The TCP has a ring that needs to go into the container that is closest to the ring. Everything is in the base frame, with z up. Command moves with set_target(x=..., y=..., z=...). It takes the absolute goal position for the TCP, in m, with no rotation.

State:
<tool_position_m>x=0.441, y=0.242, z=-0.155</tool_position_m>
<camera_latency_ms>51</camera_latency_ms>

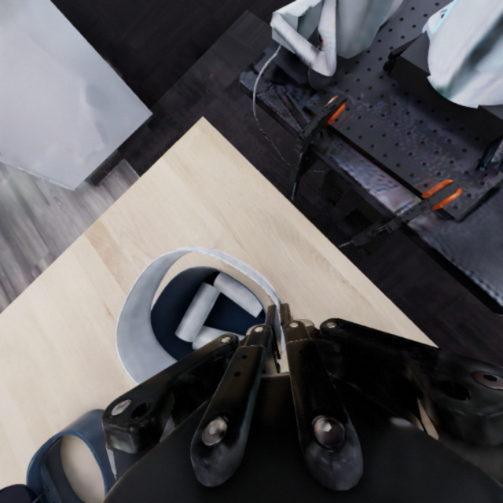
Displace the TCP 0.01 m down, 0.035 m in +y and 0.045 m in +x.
set_target(x=0.486, y=0.277, z=-0.165)
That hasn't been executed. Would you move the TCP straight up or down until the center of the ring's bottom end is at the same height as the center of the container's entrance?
set_target(x=0.441, y=0.242, z=-0.170)
